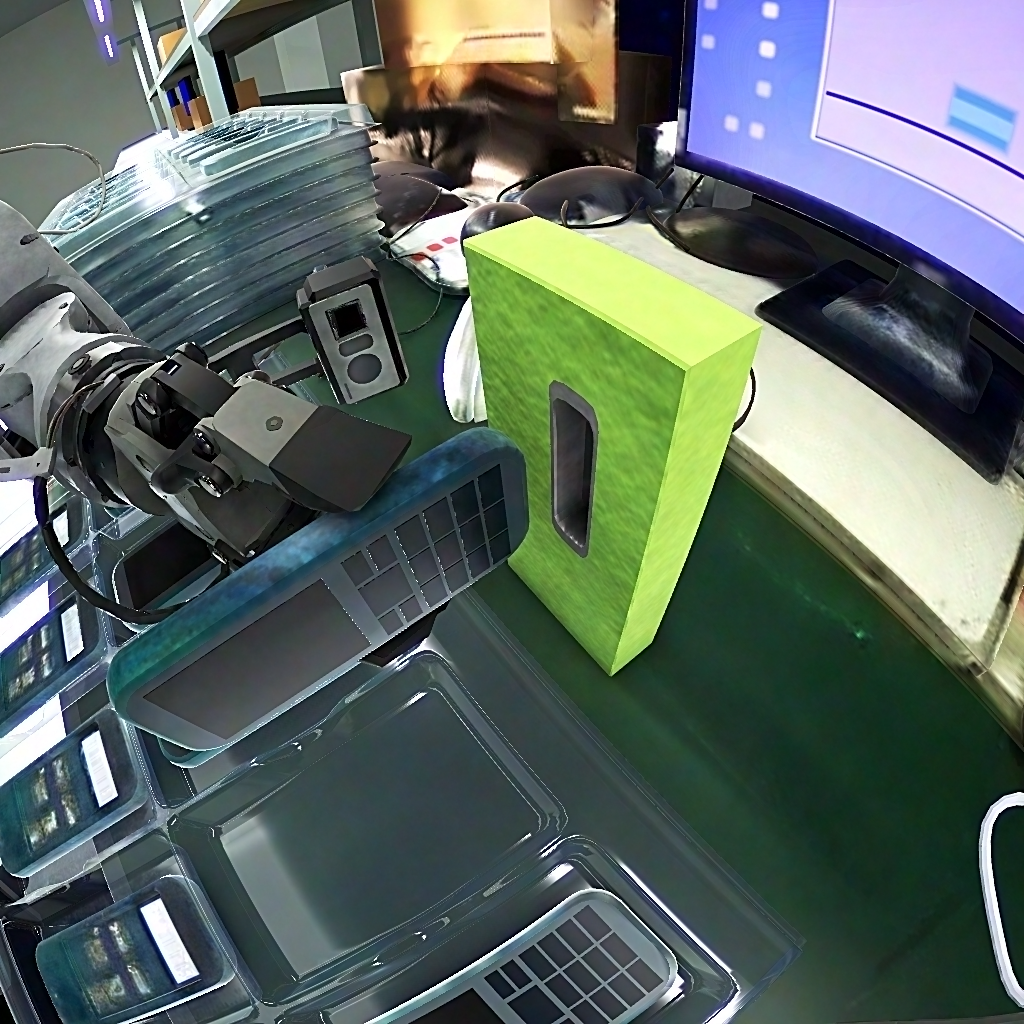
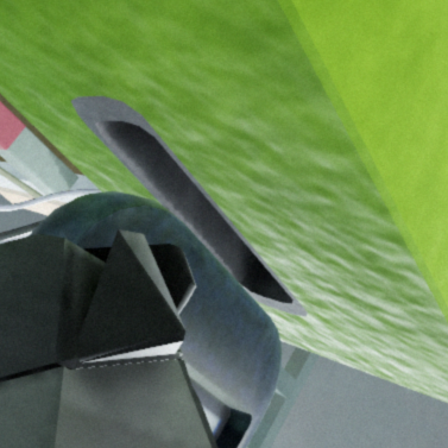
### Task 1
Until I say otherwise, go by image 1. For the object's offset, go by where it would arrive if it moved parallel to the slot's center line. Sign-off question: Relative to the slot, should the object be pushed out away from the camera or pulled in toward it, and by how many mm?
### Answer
In toward the camera, 11.1 mm

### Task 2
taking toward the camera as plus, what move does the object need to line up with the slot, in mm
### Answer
+11.1 mm

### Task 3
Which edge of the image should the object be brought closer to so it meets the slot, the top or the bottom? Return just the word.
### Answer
bottom

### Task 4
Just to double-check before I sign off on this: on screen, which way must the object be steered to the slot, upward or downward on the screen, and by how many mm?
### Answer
Downward, 7.6 mm
